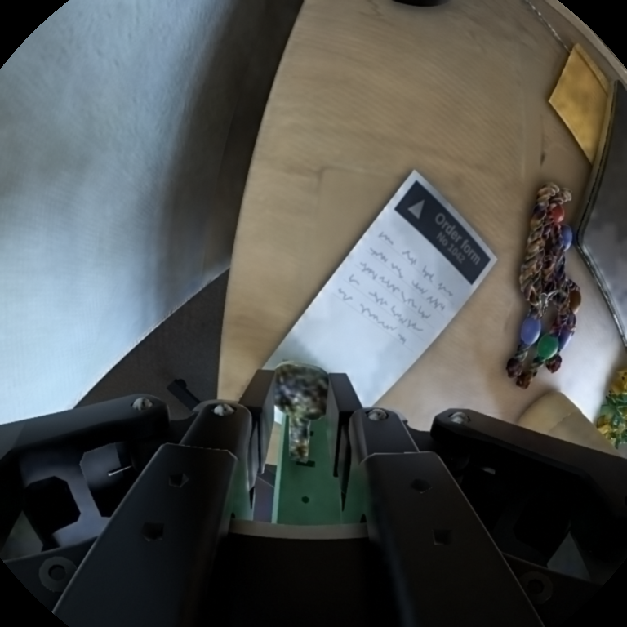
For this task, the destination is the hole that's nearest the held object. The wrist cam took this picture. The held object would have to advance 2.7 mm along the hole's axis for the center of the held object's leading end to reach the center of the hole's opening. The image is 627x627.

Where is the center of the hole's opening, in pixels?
(305, 463)
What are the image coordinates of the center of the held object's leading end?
(298, 459)
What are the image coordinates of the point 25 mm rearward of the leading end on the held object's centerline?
(300, 422)
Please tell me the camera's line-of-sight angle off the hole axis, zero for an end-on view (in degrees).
40
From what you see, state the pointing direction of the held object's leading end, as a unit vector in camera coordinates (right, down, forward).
[-0.06, 0.93, 0.35]
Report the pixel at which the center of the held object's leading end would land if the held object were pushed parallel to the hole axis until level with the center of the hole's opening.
(297, 462)
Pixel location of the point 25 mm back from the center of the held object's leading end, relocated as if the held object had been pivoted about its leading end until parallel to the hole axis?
(311, 423)
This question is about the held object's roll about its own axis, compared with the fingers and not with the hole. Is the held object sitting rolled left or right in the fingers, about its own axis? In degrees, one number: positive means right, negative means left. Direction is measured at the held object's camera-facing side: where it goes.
-14
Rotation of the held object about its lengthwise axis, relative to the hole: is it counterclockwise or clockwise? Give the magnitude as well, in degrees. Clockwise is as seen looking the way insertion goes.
15° clockwise
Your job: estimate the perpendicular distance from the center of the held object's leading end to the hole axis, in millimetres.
4.0
